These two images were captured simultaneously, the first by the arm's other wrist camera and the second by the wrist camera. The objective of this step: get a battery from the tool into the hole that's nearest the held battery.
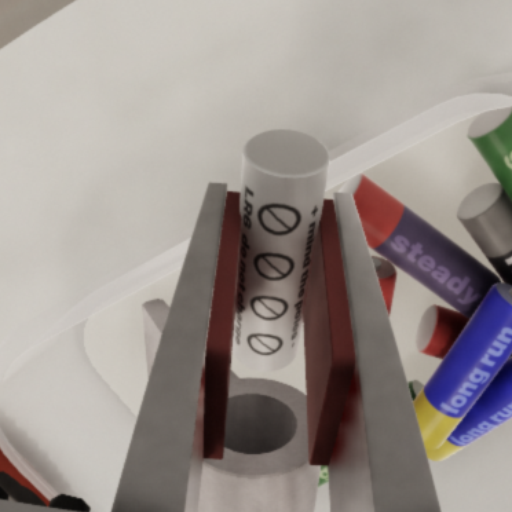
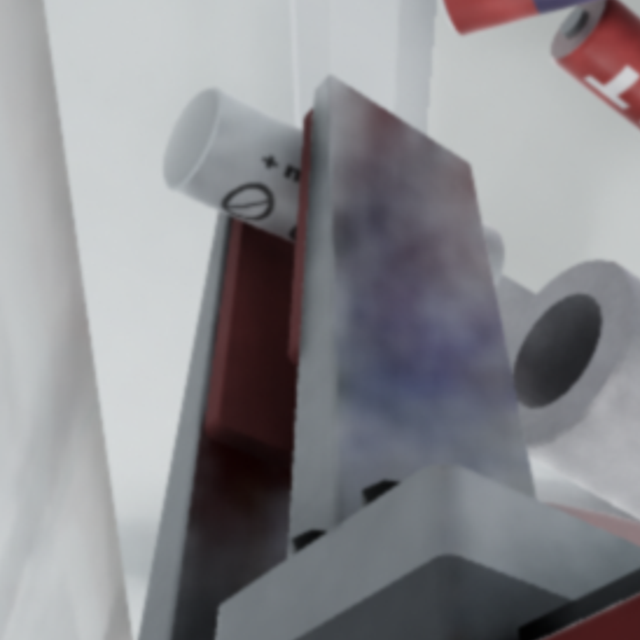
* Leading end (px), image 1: (263, 352)
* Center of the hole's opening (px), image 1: (252, 422)
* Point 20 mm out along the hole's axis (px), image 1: (255, 350)
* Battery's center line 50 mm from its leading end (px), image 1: (286, 150)
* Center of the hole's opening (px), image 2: (555, 349)
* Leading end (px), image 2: (481, 272)
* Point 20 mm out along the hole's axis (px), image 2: (454, 287)
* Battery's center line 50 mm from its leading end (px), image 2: (188, 136)
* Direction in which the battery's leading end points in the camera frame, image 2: [0.78, 0.34, 0.53]
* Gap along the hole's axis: 0.0164 m
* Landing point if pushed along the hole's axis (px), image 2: (562, 323)
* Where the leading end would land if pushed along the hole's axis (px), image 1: (261, 409)
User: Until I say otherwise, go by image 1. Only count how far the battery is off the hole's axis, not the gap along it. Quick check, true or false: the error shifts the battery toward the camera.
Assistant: False
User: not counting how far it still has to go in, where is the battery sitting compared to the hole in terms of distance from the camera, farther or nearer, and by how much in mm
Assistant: farther, 4.4 mm
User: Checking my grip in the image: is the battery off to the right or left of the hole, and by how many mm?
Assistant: Right, 1.8 mm
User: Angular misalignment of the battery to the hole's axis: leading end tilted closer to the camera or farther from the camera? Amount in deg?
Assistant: Farther, 14°
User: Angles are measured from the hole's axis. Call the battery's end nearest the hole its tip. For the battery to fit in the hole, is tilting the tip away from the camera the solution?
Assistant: No
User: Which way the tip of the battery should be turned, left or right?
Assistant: It should be turned to the right.
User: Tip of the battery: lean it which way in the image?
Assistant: Right
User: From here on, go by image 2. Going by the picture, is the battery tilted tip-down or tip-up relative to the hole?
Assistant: tip-up
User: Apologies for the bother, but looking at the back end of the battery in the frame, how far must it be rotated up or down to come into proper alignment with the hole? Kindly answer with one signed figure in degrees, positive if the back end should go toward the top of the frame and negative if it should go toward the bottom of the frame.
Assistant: +6°
